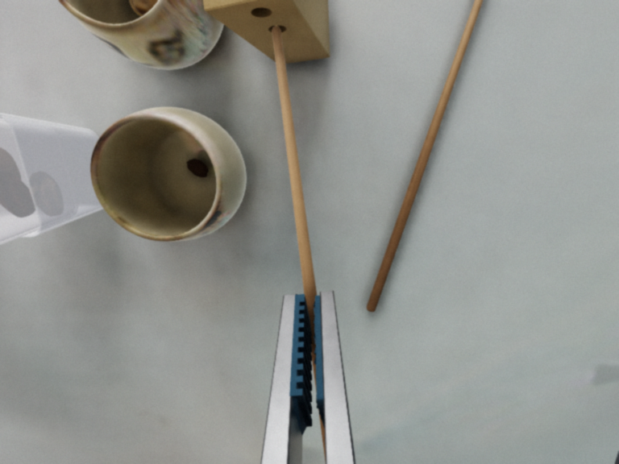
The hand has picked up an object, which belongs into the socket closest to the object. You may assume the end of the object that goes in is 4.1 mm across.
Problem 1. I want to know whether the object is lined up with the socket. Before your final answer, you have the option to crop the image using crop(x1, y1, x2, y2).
crop(210, 0, 340, 130)
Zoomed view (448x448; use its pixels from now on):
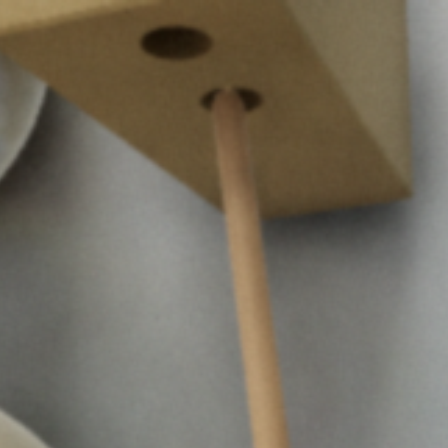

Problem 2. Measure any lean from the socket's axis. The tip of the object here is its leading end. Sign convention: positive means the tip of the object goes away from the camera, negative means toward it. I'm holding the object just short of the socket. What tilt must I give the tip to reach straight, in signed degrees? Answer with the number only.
-9.8

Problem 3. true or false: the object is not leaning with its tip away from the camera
false

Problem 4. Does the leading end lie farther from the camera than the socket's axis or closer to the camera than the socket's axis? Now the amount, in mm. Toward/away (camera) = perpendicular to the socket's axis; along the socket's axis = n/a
2.4 mm farther

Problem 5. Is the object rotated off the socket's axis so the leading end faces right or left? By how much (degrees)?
2.9° left

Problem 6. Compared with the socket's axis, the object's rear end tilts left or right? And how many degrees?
2.9° right

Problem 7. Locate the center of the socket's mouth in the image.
[176, 43]

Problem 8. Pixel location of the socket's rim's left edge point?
[139, 44]

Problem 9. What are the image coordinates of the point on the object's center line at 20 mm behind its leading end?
[248, 268]

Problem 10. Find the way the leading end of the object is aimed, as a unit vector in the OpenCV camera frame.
[-0.13, -0.99, -0.12]

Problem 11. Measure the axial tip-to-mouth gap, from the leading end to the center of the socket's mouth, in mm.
4.1

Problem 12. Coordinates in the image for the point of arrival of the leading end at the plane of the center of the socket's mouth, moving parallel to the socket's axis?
[222, 52]

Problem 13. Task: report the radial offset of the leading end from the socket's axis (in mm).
5.8
